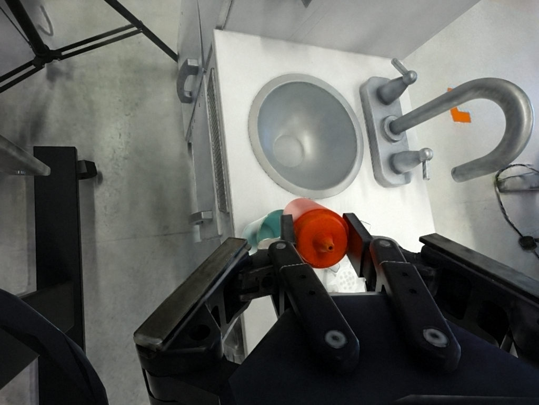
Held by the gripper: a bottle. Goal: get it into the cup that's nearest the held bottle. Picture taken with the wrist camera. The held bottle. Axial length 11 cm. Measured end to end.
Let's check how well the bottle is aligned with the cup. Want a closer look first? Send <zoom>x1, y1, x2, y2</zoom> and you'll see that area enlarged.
<zoom>230, 70, 480, 320</zoom>
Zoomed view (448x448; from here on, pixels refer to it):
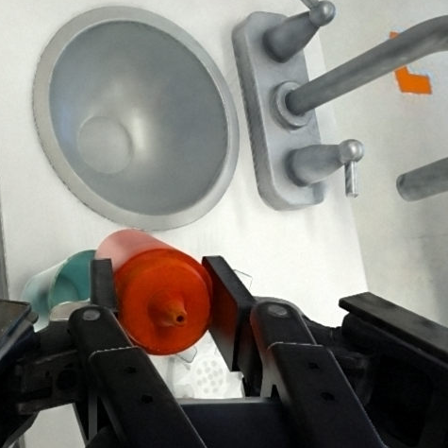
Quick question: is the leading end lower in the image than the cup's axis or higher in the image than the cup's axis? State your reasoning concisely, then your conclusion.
Leading end at (128, 263), cup at (96, 297)
Gap along the axis ≈ 8.5 mm
Pushed straight in, it lands at (120, 265)
Its miss has a component of 27.6 px up in the image
Scale that way ≈ 2.03 px/mm
Offset = 27.6 / 2.03 = 13.6 mm
Final answer: higher
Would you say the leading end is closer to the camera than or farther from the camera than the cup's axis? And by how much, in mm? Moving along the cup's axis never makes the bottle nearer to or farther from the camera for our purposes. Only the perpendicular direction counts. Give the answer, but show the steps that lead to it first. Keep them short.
Leading end at (128, 263), cup at (96, 297)
Gap along the axis ≈ 8.5 mm
Pushed straight in, it lands at (120, 265)
Its miss has a component of 29.2 px farther from the camera
Scale that way ≈ 1.81 px/mm
Offset = 29.2 / 1.81 = 16.1 mm
Final answer: farther, 16.1 mm
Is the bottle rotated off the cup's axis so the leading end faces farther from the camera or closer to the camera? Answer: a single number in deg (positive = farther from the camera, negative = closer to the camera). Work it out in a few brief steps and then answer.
Leading end at (128, 263)
50 mm back along its center line: (144, 282)
If it were straight, that would be at (188, 250)
The difference has a component of 42.3 px closer to the camera
At about 2.17 px/mm, that's 42.3 / 2.17 = 19.5 mm
Its tail end leans asin(19.5 / 50) = 23° that way, so its leading end points farther from the camera
Final answer: +23
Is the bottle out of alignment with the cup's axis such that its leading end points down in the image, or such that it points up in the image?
up
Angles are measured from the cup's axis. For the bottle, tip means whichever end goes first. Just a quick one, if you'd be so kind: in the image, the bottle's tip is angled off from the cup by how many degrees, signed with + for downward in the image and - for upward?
-11°
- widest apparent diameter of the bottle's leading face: 70 px
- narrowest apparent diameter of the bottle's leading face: 68 px
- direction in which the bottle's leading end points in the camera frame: [-0.01, -0.10, 1.00]
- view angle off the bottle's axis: 11°
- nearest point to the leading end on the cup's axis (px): (103, 296)
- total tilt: 26°
